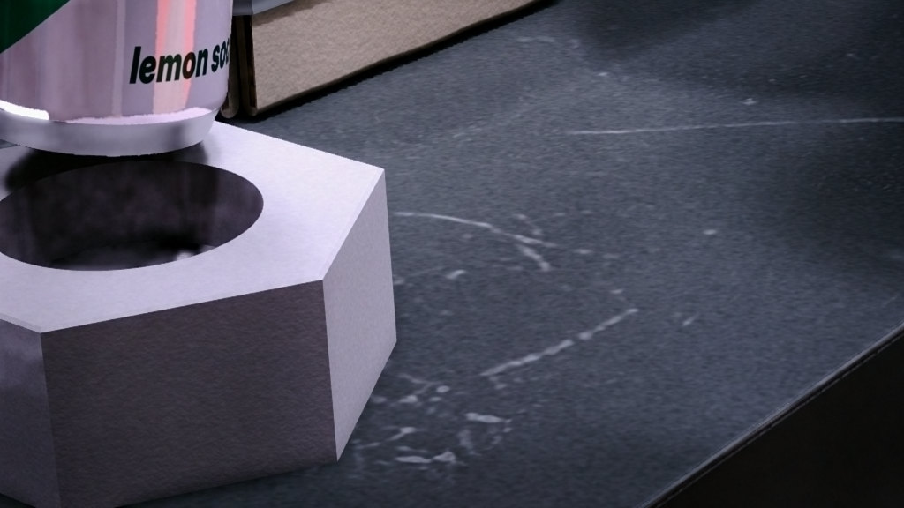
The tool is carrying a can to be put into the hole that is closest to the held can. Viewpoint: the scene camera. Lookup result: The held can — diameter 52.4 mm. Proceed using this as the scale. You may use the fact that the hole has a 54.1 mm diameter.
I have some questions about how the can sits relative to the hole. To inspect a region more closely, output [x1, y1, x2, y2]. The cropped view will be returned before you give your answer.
[0, 0, 430, 430]
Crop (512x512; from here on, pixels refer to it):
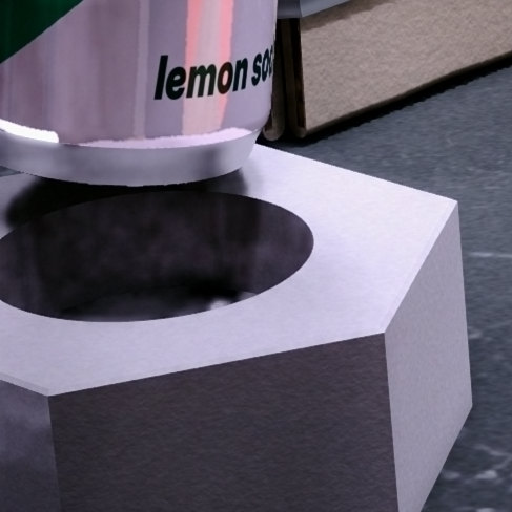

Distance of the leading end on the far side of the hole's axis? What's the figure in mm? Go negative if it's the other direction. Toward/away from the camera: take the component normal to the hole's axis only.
25.8

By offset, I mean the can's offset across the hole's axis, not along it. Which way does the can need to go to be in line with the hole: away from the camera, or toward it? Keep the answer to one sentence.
It needs to go toward the camera.

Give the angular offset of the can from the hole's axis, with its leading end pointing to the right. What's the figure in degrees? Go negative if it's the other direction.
-9

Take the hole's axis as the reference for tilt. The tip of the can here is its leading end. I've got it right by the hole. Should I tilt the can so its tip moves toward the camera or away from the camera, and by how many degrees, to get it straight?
Tip away from the camera, 5°

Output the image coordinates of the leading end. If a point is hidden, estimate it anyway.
(110, 149)

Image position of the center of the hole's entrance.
(147, 254)

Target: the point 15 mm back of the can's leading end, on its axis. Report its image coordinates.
(114, 62)

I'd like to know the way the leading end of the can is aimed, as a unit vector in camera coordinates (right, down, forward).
[-0.08, 0.95, 0.29]

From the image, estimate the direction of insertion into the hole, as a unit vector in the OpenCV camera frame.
[0.06, 0.91, 0.40]

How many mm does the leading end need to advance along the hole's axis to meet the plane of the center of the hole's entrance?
8.8 mm

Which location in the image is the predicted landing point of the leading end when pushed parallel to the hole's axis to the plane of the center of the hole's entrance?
(115, 198)

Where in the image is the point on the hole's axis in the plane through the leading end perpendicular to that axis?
(142, 204)

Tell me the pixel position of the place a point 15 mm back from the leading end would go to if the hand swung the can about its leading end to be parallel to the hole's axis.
(101, 65)
